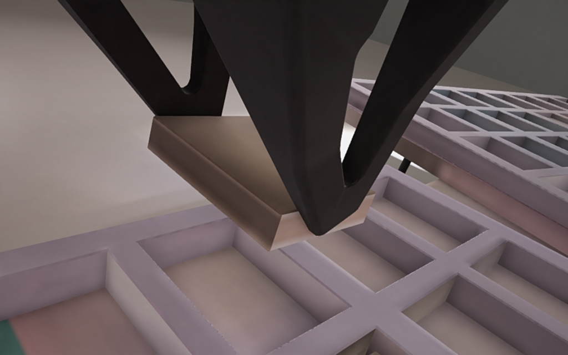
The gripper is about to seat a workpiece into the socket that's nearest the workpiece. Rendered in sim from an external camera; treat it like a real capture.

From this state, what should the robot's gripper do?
Tilt the workpiece's rear end 5 deg left, pivoting on its lower end. Move the workpiece 1.9 mm right and 1.5 mm farther from the camera. Then guide it straight in.
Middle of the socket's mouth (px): (241, 273)
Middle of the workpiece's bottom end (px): (253, 185)
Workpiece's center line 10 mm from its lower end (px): (263, 153)
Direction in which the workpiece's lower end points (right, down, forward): [-0.29, 0.88, 0.38]
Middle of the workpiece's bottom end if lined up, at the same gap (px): (261, 184)
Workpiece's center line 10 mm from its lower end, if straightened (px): (260, 153)
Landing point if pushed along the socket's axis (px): (235, 275)
